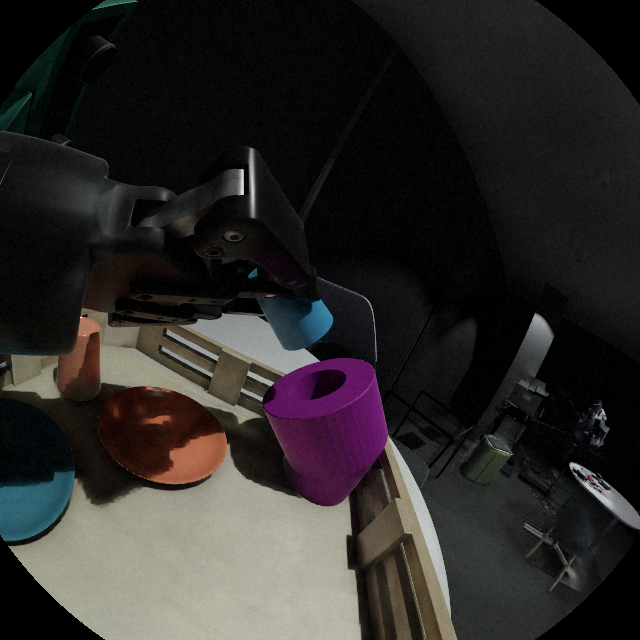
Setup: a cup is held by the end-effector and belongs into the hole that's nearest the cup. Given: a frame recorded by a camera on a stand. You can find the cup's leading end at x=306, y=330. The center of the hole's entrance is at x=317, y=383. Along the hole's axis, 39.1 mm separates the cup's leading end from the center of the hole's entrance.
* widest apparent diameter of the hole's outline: 59 px
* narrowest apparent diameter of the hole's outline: 26 px
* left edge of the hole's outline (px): x=288, y=392
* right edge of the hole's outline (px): x=345, y=374
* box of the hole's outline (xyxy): [288, 369, 346, 400]
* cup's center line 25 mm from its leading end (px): x=288, y=302
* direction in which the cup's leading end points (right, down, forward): [0.45, 0.77, 0.44]
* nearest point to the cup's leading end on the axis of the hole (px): x=301, y=334
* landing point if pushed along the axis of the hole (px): x=322, y=379

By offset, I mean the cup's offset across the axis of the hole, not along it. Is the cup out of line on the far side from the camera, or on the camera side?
On the far side from the camera, 4.0 mm.

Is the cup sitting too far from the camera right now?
Yes

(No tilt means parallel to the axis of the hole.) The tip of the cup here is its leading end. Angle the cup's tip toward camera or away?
toward

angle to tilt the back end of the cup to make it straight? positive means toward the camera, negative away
-13°

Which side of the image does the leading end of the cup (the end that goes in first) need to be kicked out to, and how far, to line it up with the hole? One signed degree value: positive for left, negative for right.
14°

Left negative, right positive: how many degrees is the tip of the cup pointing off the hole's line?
14°

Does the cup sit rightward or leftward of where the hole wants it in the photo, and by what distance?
Rightward, 4.6 mm

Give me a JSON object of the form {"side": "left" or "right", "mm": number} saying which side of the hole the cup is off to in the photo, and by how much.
{"side": "right", "mm": 4.6}
